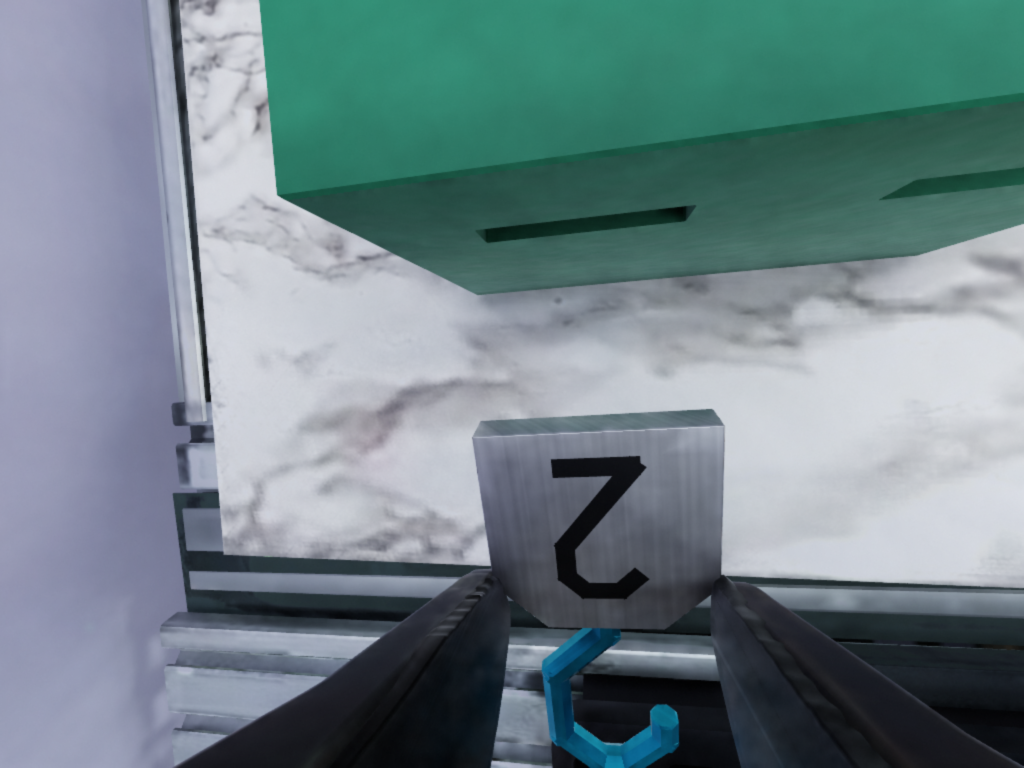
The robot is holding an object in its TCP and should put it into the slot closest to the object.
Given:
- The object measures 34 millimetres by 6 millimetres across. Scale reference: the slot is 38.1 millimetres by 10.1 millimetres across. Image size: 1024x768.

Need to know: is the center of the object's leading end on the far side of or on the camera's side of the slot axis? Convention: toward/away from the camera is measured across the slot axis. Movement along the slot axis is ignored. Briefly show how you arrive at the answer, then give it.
Leading end at (592, 422), slot at (582, 225)
Gap along the axis ≈ 33.1 mm
Pushed straight in, it lands at (579, 183)
Its miss has a component of 41.6 px towards the camera
Scale that way ≈ 1.87 px/mm
Offset = 41.6 / 1.87 = 22.2 mm
Answer: Camera's side

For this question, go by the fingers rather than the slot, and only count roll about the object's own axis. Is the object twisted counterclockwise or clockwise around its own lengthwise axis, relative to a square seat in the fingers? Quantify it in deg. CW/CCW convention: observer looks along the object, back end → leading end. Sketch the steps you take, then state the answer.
Across its leading end, its midline runs from (475, 428) to (719, 415)
Square in the fingers, that would run from (476, 426) to (720, 417)
So it's rolled about 2° clockwise
Answer: Clockwise, 2 degrees

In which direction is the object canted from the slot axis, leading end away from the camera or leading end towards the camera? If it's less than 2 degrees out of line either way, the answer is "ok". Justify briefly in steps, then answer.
If it were straight, the object would be seen about 98° from end-on
It's seen about 113° from end-on
Its back end leans 113 - 98 = 15° away from the camera, so its leading end points towards the camera
Answer: Towards
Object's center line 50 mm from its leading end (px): (609, 689)
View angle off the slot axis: 76 degrees
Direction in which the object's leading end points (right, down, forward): [-0.11, -0.95, -0.30]
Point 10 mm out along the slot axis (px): (585, 280)
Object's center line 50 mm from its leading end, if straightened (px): (611, 759)
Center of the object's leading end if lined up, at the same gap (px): (592, 405)
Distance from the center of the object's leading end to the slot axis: 22.2 mm
